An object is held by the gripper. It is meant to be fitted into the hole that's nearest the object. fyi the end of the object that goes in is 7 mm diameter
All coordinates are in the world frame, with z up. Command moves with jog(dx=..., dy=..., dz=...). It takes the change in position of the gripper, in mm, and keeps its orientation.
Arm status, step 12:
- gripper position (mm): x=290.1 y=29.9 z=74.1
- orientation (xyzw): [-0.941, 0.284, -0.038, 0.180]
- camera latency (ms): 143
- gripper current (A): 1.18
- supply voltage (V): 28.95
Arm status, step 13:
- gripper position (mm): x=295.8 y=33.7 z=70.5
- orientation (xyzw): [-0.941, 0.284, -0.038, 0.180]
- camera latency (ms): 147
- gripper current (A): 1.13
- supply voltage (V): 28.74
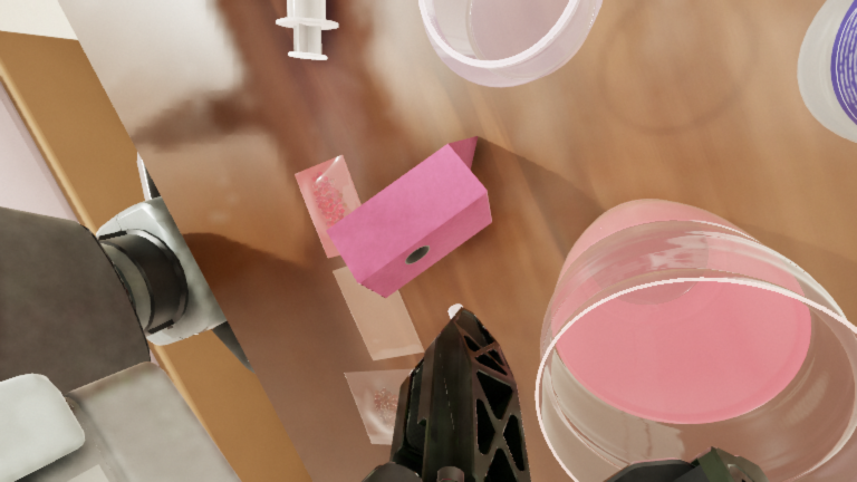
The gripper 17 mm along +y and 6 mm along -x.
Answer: jog(dx=-6.0, dy=17.0, dz=0.0)
